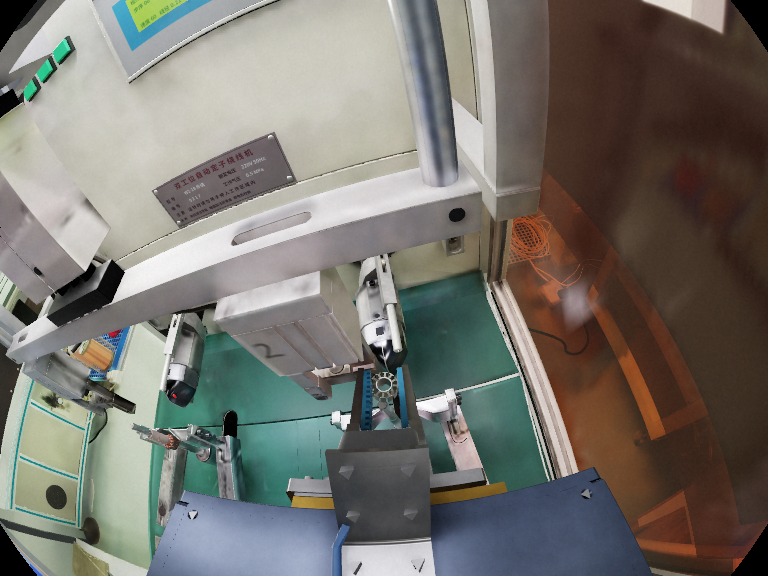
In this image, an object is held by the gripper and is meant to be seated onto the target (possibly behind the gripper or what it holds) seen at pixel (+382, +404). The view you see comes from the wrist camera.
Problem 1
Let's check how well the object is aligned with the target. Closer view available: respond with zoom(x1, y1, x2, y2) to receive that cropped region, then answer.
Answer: zoom(330, 360, 430, 460)
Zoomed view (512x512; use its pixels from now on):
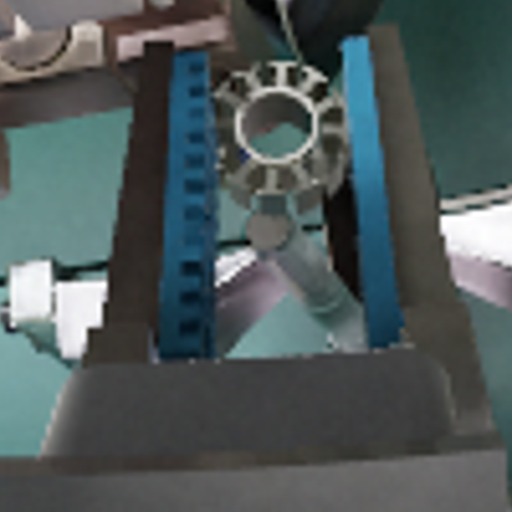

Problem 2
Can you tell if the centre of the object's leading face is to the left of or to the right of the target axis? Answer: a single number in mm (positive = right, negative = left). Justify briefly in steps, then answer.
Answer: Lower end at (279, 154), target at (267, 228)
Gap along the axis ≈ 15.8 mm
Pushed straight on, it lands at (304, 190)
Its miss has a component of 36.8 px right
Scale that way ≈ 7.28 px/mm
Offset = 36.8 / 7.28 = 5.1 mm
Answer: 5.1

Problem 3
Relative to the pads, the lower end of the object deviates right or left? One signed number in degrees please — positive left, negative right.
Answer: 1

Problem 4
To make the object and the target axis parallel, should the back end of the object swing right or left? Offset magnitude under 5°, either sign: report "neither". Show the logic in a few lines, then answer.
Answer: Lower end at (279, 154)
10 mm back along its center line: (276, 128)
If it were straight, that would be at (262, 129)
The difference has a component of 13.9 px right
At about 8.11 px/mm, that's 13.9 / 8.11 = 1.7 mm
Its back end leans asin(1.7 / 10) = 10° that way, so its lower end points left
Answer: left

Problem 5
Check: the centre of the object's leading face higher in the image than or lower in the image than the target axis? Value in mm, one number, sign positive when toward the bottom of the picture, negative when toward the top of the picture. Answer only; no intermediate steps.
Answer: -5.2

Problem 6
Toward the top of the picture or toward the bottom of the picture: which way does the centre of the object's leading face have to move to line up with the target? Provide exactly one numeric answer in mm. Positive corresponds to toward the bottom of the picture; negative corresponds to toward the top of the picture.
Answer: 5.2

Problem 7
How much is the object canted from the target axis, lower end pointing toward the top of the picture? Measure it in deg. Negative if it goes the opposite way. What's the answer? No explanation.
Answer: 0
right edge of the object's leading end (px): (349, 153)
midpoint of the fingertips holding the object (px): (275, 93)
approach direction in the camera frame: [0.21, 0.59, 0.78]
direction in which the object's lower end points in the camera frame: [0.04, 0.61, 0.79]
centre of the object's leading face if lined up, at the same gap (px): (240, 195)
